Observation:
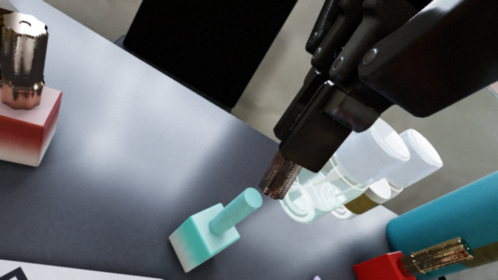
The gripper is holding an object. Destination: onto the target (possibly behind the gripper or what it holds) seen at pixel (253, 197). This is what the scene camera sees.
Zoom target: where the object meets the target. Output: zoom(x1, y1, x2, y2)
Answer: zoom(220, 120, 320, 220)
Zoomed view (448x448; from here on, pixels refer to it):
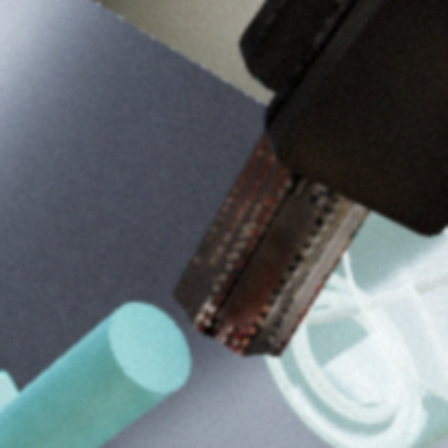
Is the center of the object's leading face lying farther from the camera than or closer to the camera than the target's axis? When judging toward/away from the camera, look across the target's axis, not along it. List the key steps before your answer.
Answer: Leading end at (230, 313), target at (150, 346)
Gap along the axis ≈ 8.2 mm
Pushed straight on, it lands at (190, 344)
Its miss has a component of 33.2 px farther from the camera
Scale that way ≈ 5.71 px/mm
Offset = 33.2 / 5.71 = 5.8 mm
Answer: Farther
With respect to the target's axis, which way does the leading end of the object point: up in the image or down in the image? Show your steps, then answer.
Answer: Leading end at (230, 313)
10 mm back along its center line: (269, 248)
If it were straight, that would be at (283, 273)
The difference has a component of 27.9 px up in the image
At about 8.83 px/mm, that's 27.9 / 8.83 = 3.2 mm
Its tail end leans asin(3.2 / 10) = 19° that way, so its leading end points down in the image
Answer: Down
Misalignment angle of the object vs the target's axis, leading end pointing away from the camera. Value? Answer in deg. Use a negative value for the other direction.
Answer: -10
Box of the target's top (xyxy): [109, 302, 190, 392]
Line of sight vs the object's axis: 61°
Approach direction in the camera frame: [-0.55, 0.58, 0.60]
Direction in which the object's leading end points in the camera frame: [-0.42, 0.83, 0.37]
